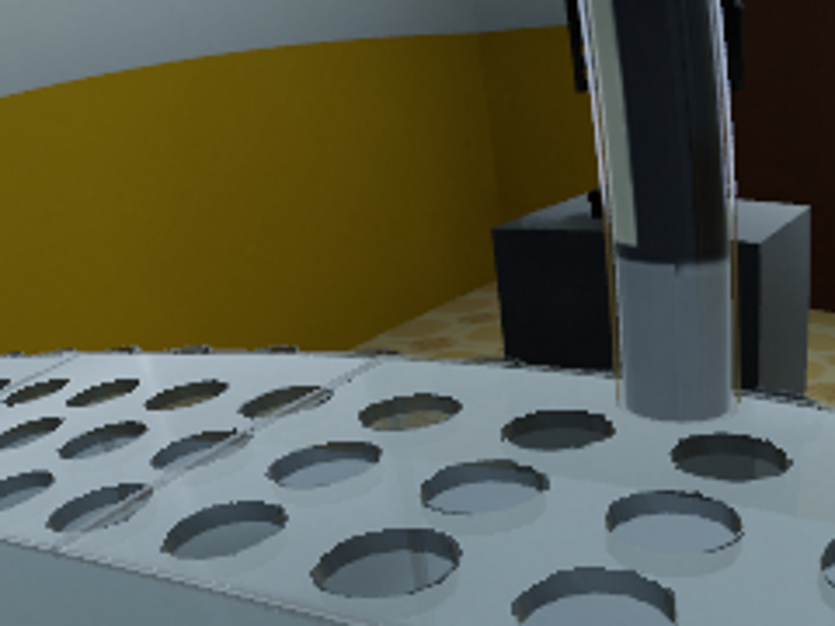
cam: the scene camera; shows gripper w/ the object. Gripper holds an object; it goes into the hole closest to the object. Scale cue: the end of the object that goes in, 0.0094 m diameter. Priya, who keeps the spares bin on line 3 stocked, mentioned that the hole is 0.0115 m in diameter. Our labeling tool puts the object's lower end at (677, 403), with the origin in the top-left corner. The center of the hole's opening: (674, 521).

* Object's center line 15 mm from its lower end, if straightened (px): (672, 212)
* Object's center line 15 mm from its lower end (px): (669, 212)
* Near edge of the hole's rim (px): (673, 555)
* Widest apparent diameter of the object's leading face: 121 px
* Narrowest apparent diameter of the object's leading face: 42 px
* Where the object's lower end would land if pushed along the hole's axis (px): (676, 531)
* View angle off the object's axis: 70°
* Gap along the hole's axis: 11 mm
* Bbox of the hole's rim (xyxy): [605, 492, 742, 555]
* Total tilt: 1°
